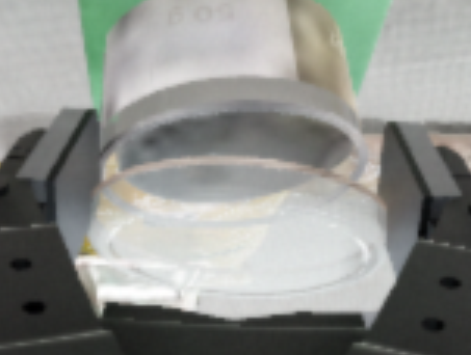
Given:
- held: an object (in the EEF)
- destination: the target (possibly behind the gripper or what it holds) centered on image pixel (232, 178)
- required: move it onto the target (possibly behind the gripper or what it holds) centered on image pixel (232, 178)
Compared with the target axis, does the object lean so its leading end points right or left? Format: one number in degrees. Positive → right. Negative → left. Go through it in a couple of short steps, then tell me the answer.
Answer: Leading end at [239, 223]
10 mm back along its center line: [237, 267]
If it were straight, that would be at [243, 267]
The difference has a component of 6.7 px left
At about 4.95 px/mm, that's 6.7 / 4.95 = 1.4 mm
Its back end leans asin(1.4 / 10) = 8° that way, so its leading end points right
Final answer: 8

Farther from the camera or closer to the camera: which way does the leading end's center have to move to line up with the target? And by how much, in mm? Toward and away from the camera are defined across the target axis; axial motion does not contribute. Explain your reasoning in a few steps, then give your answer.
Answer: Leading end at [239, 223], target at [232, 178]
Gap along the axis ≈ 10.7 mm
Pushed straight on, it lands at [235, 177]
Its miss has a component of 0.2 px closer to the camera
Scale that way ≈ 2.02 px/mm
Offset = 0.2 / 2.02 = 0.1 mm
Final answer: 0.1 mm farther

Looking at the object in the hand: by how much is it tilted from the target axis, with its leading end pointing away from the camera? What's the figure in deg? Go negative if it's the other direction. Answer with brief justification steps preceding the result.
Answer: Leading end at [239, 223]
10 mm back along its center line: [237, 267]
If it were straight, that would be at [243, 267]
The difference has a component of 0.2 px farther from the camera
At about 1.61 px/mm, that's 0.2 / 1.61 = 0.1 mm
Its back end leans asin(0.1 / 10) = 1° that way, so its leading end points closer to the camera
Final answer: -1

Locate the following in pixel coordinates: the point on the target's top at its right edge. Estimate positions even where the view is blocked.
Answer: [369, 164]

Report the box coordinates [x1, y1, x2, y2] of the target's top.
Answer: [94, 106, 369, 230]

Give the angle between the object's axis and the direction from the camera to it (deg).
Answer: 68
